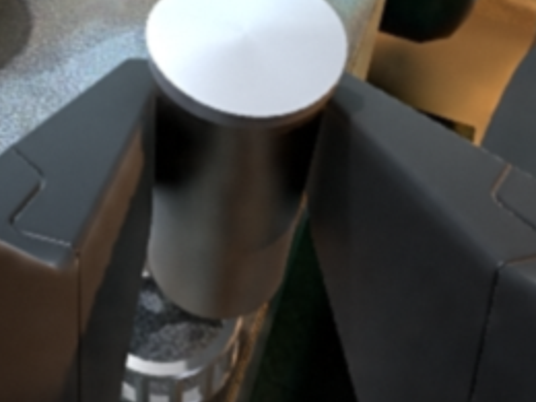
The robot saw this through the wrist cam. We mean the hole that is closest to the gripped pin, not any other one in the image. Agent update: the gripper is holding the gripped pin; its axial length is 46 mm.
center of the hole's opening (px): [162, 296]
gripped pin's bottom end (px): [215, 254]
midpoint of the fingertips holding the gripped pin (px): [217, 99]
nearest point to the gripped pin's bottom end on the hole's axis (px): [162, 257]
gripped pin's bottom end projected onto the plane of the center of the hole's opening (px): [212, 294]
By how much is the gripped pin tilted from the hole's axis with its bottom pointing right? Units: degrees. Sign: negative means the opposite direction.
-1
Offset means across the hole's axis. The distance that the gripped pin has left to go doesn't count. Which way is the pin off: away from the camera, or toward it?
away
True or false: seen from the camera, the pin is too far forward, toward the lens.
False
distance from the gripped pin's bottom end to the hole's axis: 7.7 mm
